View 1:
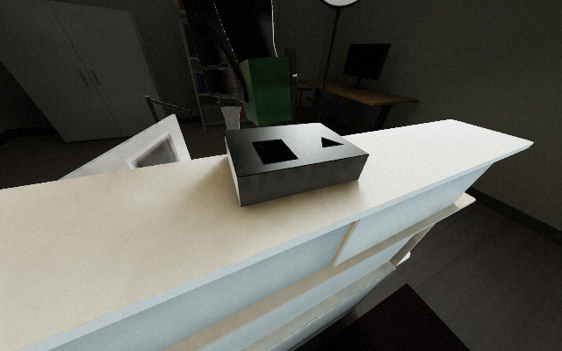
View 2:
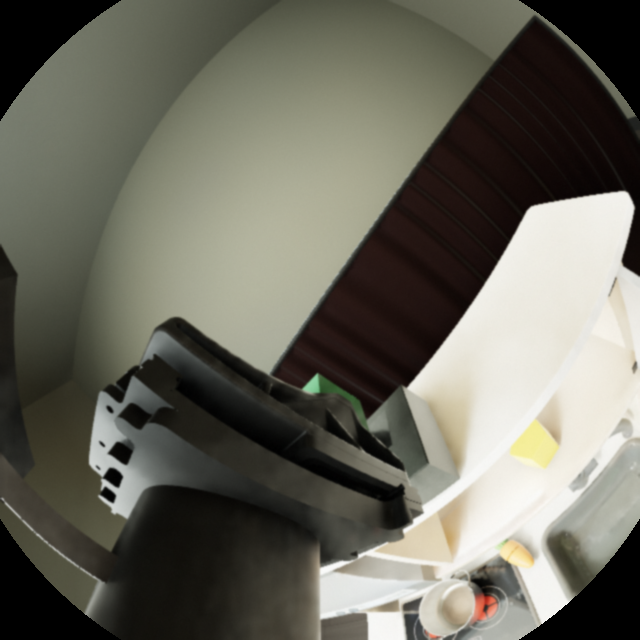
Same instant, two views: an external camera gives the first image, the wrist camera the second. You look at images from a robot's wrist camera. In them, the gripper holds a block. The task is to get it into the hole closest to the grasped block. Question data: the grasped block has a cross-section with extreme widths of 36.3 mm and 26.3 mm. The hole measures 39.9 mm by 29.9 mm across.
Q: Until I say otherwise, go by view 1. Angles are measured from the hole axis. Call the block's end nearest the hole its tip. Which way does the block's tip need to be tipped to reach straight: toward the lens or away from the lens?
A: Away from the lens, by 6°.

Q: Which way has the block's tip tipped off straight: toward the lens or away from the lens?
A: Toward the lens, by 6°.

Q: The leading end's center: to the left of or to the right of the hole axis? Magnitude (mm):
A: left, 6 mm

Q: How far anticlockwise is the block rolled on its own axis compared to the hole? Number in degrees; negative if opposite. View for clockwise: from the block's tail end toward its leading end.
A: 3

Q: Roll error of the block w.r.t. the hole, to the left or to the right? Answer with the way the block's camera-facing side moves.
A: right

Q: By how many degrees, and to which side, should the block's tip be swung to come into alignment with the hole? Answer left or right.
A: 8 degrees, left

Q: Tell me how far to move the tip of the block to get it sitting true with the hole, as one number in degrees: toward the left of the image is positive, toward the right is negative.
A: 8°

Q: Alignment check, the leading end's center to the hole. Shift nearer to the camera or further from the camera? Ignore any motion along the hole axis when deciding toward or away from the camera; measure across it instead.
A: nearer

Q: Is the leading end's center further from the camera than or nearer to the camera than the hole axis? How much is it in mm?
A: further, 7 mm
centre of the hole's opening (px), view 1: x=273, y=150
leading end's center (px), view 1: x=267, y=118
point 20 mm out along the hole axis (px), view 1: x=274, y=127
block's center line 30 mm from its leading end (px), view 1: x=261, y=76
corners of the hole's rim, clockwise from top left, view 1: x=251, y=142, x=281, y=138, x=298, y=159, x=263, y=164
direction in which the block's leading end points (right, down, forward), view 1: [0.09, 0.85, 0.52]
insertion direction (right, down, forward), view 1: [-0.06, 0.80, 0.60]
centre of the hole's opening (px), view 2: x=374, y=438
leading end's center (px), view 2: x=351, y=428
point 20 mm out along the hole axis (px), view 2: x=353, y=427
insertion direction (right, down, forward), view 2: [0.82, 0.56, 0.09]
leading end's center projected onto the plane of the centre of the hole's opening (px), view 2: x=378, y=443
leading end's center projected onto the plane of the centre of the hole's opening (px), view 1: x=267, y=146
